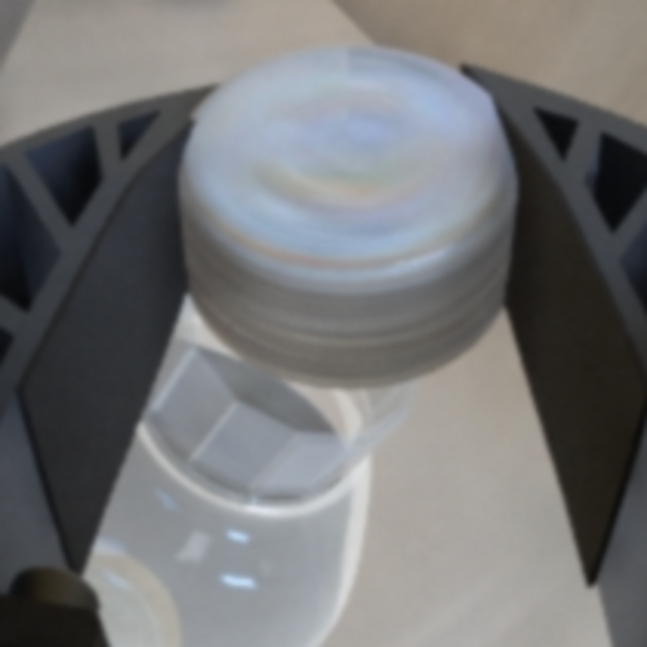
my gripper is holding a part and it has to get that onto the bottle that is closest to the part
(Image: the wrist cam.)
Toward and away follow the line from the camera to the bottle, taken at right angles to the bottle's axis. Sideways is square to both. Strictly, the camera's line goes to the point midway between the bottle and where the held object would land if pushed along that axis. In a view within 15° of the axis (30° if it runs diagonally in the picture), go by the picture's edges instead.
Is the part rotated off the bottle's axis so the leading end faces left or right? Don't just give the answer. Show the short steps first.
Leading end at [348, 258]
20 mm back along its center line: [348, 144]
If it were straight, that would be at [423, 151]
The difference has a component of 64.2 px left
At about 8.79 px/mm, that's 64.2 / 8.79 = 7.3 mm
Its back end leans asin(7.3 / 20) = 21° that way, so its leading end points right
=> Right
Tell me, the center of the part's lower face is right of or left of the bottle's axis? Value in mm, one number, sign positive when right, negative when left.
-1.3
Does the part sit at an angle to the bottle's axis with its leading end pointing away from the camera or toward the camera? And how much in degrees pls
Away, 13 deg
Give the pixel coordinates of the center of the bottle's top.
[305, 333]
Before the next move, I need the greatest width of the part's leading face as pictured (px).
328 px
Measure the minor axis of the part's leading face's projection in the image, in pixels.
241 px
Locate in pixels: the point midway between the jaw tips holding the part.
[349, 113]
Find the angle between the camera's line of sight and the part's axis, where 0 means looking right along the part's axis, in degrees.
40 deg
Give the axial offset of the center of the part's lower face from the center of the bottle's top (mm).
14.5 mm
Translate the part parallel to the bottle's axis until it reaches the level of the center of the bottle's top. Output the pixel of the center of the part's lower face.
[302, 321]
